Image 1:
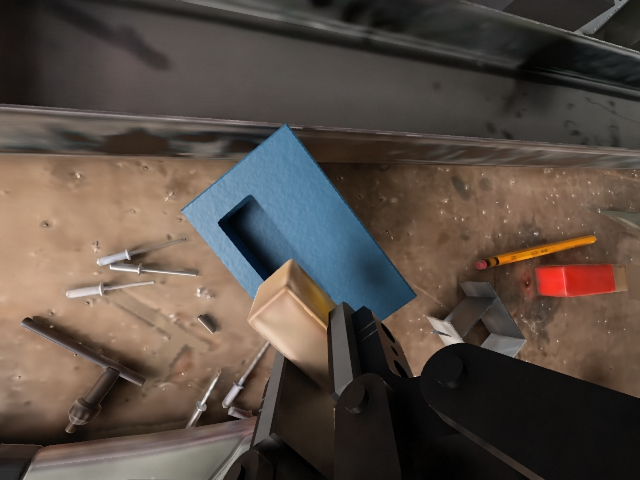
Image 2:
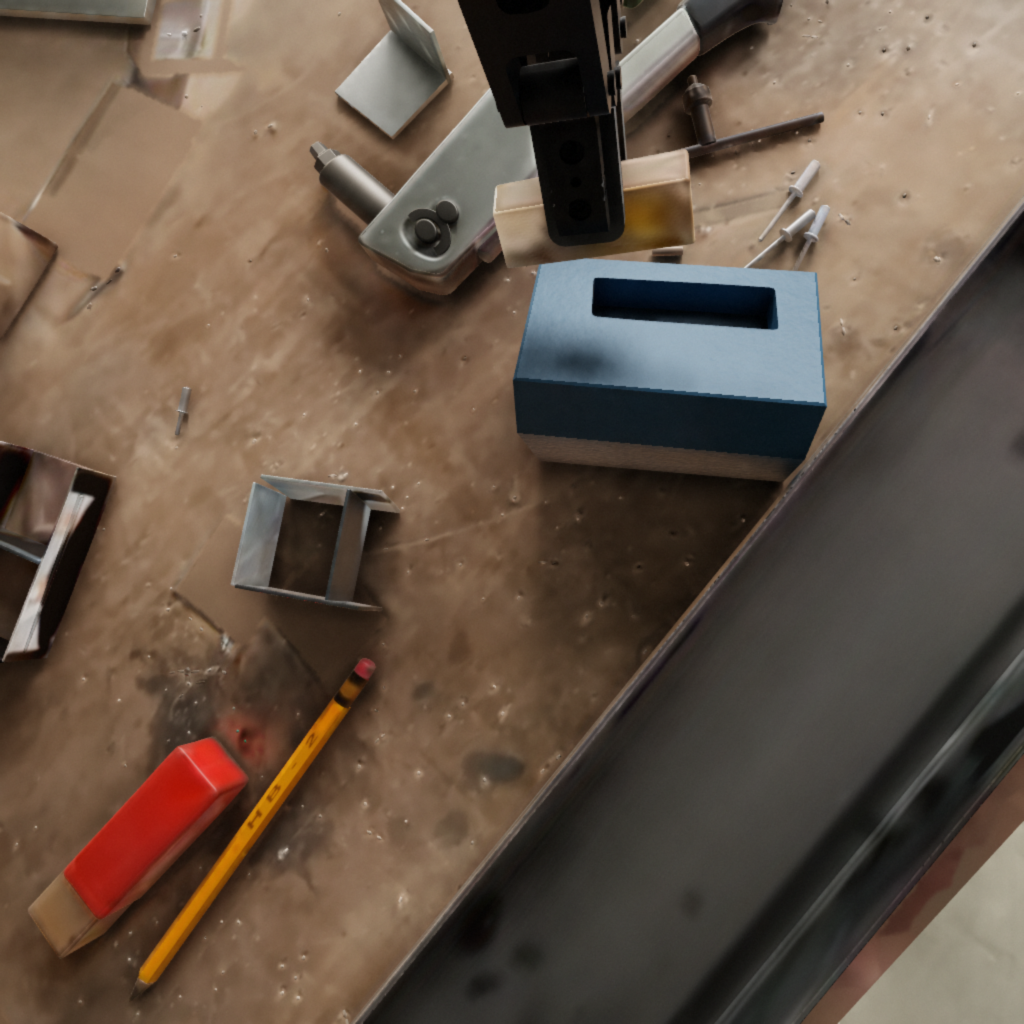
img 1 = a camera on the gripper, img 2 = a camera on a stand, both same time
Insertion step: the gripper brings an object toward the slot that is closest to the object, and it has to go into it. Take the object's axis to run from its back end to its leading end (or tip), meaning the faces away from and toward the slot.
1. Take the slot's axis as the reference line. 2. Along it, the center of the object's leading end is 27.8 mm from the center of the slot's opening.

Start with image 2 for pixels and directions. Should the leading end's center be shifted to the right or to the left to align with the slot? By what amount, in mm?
29.2 mm right
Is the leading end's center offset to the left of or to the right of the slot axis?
left
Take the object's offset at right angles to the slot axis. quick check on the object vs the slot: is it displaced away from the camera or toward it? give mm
toward the camera, 7.8 mm
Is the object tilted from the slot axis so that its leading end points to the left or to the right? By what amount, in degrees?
11 degrees right
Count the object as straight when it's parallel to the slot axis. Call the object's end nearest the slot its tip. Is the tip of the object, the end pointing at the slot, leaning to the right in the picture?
Yes
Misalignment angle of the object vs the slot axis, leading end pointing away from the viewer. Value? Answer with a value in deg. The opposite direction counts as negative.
-5
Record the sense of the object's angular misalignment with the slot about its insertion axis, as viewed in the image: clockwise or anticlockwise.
anticlockwise
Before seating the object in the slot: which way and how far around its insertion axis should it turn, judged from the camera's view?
clockwise 2°
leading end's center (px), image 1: (328, 325)
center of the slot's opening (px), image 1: (276, 261)
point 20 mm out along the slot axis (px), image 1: (267, 272)
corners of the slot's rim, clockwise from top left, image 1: (215, 221), (250, 193), (335, 301), (300, 326)
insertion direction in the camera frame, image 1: [0.04, -0.13, 0.99]
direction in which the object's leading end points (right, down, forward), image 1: [-0.02, -0.34, 0.94]
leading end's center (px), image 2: (597, 243)
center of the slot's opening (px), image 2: (682, 302)
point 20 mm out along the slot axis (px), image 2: (690, 253)
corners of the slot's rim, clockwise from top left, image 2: (594, 276), (776, 287), (778, 330), (588, 316)
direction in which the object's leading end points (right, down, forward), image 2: [0.24, 0.64, 0.73]
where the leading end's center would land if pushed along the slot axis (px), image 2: (594, 312)
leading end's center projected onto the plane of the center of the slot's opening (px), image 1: (328, 301)
